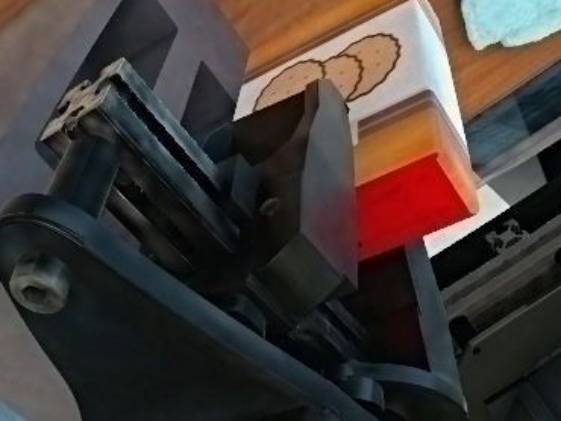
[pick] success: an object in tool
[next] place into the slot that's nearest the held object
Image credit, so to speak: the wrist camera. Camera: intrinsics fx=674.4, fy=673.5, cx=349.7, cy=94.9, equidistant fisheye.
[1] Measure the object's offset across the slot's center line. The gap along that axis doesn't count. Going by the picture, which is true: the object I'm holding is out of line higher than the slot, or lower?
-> lower

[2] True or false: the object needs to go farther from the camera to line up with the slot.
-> False

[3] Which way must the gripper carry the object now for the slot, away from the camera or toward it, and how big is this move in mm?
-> Toward the camera, 4.8 mm.

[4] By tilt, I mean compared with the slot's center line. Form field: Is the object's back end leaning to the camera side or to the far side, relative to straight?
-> The back end leans 2° to the camera side.

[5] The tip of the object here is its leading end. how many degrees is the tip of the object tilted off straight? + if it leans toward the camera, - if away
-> -2°

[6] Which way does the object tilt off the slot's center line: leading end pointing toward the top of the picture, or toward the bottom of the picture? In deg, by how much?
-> 0 degrees
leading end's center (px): [249, 158]
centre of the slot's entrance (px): [198, 167]
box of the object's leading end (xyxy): [198, 51, 283, 304]
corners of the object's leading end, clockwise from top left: [248, 51], [283, 97], [252, 304], [198, 251]
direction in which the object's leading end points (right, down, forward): [-0.87, 0.41, 0.28]
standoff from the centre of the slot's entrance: 10.0 mm
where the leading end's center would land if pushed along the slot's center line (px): [213, 175]
